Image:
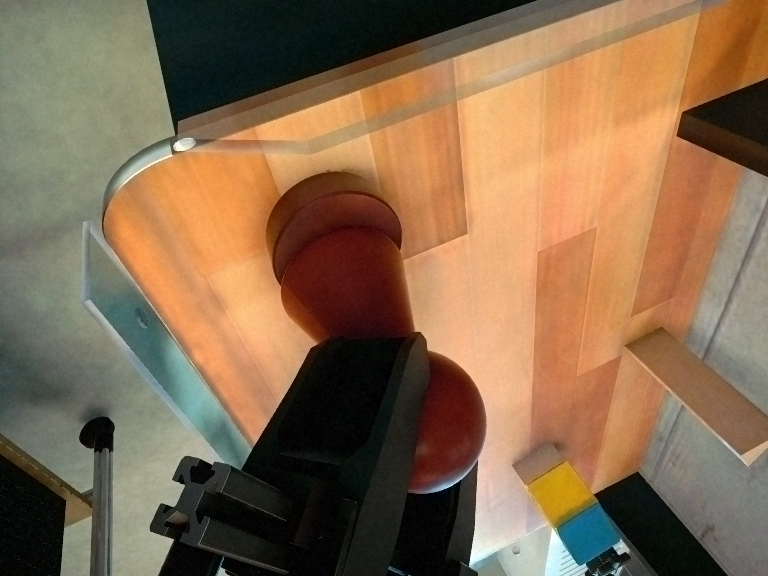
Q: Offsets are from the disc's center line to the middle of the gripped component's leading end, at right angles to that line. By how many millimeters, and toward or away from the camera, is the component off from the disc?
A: 9.2 mm away from the camera.
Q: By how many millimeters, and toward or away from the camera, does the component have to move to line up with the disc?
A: 9.2 mm toward the camera.
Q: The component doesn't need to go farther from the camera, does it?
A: No, it doesn't.
